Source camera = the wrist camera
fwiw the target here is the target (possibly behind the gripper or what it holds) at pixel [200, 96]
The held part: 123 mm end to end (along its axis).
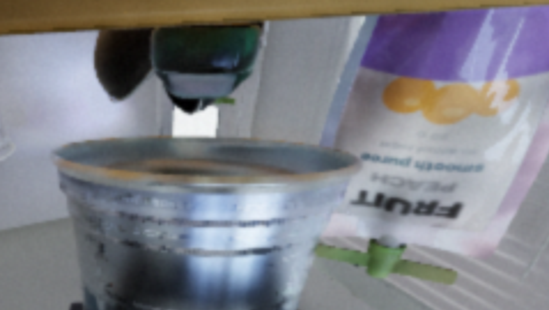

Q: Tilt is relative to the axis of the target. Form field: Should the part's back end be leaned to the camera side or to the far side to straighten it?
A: The back end should be leaned 11° to the far side.
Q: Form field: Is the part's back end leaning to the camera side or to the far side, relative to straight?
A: The back end leans 11° to the camera side.
